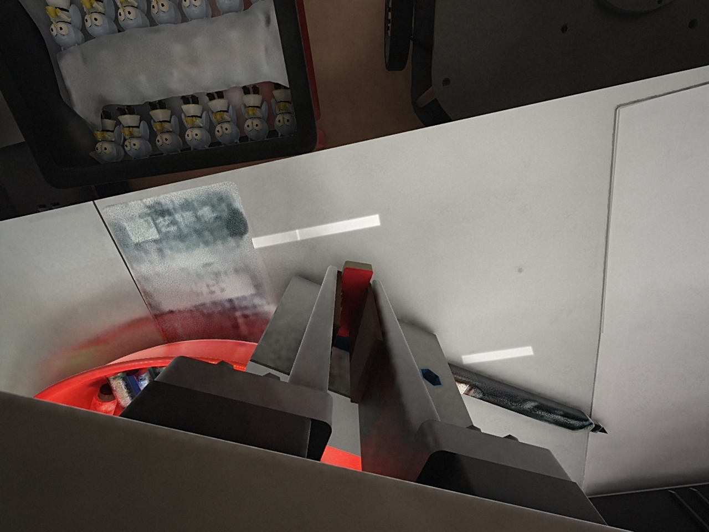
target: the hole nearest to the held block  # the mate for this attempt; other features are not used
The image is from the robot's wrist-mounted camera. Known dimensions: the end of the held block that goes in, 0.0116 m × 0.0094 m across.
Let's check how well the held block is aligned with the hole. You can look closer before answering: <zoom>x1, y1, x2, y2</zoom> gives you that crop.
<zoom>270, 220, 420, 370</zoom>
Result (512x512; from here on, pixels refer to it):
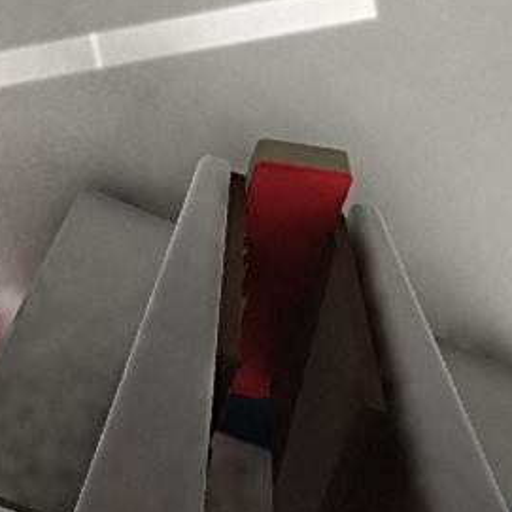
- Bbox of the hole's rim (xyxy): [192, 369, 289, 457]
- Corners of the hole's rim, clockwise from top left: (200, 369), (289, 405), (288, 457), (192, 419)
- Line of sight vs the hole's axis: 56.9°
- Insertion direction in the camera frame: [-0.43, 0.84, 0.33]
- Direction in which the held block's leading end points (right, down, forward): [-0.31, 0.89, 0.32]
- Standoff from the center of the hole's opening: 0.0025 m
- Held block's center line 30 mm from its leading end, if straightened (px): (320, 191)
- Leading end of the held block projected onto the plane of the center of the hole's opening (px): (216, 388)
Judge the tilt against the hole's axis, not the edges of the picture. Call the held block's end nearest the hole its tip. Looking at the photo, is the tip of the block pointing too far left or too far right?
It's pointing too far right.
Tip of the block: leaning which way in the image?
Right
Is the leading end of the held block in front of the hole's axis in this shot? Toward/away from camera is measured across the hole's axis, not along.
No
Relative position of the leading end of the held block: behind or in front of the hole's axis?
Behind
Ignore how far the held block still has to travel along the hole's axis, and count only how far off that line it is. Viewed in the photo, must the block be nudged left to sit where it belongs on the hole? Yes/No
No
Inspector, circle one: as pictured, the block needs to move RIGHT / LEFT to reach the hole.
Right
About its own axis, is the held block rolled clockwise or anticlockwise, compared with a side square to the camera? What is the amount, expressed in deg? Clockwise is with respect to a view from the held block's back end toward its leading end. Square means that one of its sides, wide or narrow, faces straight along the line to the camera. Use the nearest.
Anticlockwise, 8.5°
